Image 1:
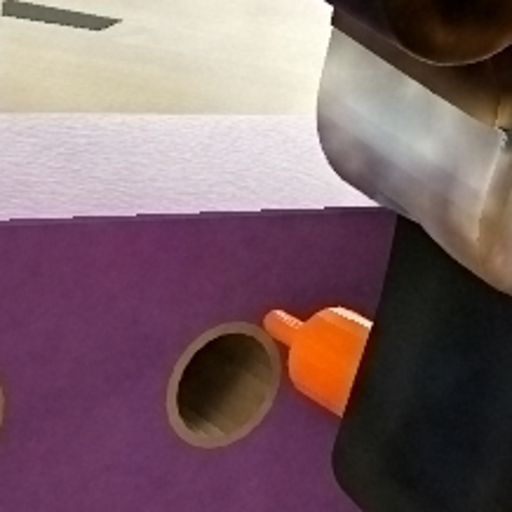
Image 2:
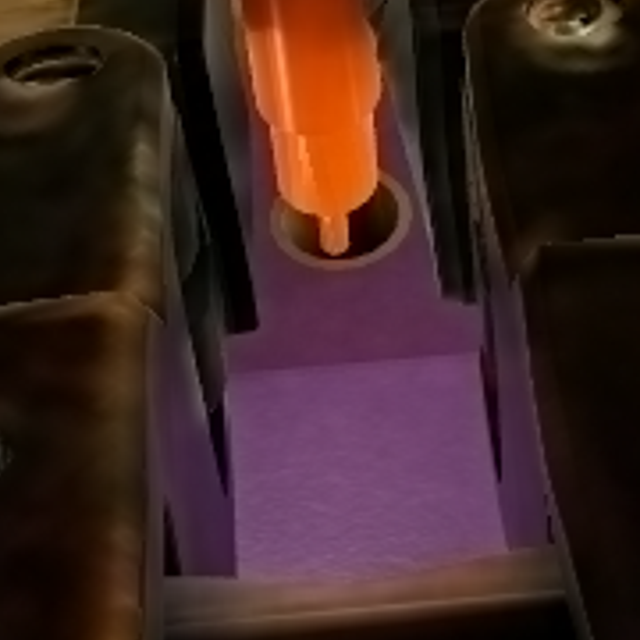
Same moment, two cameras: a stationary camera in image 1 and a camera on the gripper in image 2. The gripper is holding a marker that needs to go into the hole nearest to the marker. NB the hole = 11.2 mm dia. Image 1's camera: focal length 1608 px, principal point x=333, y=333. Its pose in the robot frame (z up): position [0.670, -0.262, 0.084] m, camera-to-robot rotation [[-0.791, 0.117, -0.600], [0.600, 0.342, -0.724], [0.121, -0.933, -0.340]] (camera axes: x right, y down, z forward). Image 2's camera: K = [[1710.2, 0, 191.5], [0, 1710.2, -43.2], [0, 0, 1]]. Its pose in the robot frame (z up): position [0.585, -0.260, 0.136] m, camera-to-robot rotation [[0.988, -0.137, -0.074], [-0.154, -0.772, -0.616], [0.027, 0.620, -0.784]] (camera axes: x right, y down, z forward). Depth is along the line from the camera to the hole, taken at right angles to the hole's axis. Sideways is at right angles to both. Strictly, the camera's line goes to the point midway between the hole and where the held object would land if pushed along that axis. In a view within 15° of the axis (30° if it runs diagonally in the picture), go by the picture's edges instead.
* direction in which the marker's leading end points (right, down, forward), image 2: [0.15, 0.76, 0.63]
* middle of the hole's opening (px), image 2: x=340, y=215
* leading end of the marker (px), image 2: x=336, y=250
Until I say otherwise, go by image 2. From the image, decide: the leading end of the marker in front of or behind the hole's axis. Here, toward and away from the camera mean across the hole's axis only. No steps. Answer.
in front
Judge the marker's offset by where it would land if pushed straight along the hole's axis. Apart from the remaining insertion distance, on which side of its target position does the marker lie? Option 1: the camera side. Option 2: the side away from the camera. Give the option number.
1
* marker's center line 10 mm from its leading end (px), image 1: x=332, y=354
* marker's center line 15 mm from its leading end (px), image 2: x=319, y=133
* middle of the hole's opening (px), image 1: x=225, y=385
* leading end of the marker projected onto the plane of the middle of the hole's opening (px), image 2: x=342, y=286
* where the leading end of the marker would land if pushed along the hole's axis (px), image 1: x=239, y=301
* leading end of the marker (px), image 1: x=269, y=318
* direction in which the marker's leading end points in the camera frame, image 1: [-0.60, -0.33, 0.73]
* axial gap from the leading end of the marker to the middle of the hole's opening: 0.0051 m
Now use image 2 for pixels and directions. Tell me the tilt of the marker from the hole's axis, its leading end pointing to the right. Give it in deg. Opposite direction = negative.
0
